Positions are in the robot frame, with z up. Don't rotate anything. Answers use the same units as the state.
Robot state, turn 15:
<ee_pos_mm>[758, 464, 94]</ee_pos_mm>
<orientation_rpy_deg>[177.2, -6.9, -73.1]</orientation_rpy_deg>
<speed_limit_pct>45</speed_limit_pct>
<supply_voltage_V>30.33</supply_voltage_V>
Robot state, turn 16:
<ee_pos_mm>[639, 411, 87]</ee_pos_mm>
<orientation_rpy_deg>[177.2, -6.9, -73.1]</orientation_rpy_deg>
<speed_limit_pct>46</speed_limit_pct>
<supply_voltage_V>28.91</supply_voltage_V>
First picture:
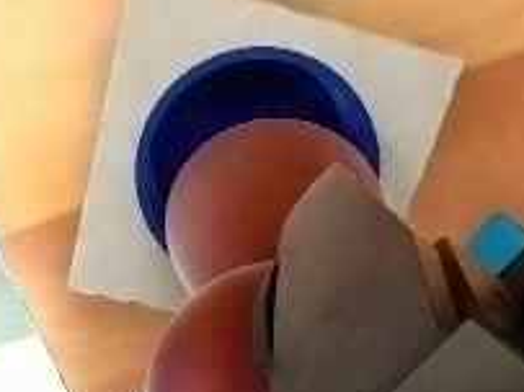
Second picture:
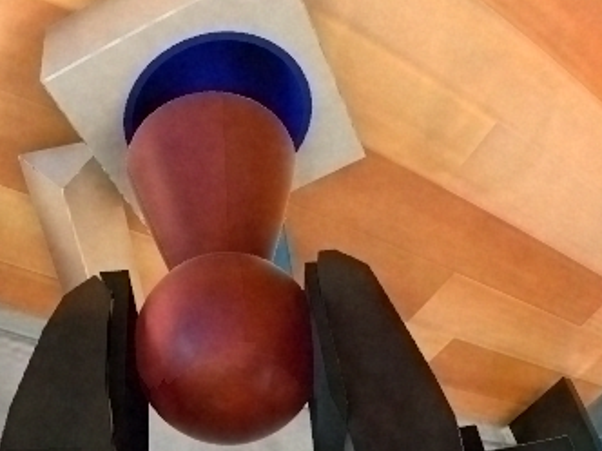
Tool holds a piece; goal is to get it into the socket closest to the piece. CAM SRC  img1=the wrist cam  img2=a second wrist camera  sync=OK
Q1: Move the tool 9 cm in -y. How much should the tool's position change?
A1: [0, -90, 0]
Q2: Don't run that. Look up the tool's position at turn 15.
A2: [758, 464, 94]
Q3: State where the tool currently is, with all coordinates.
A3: [639, 411, 87]
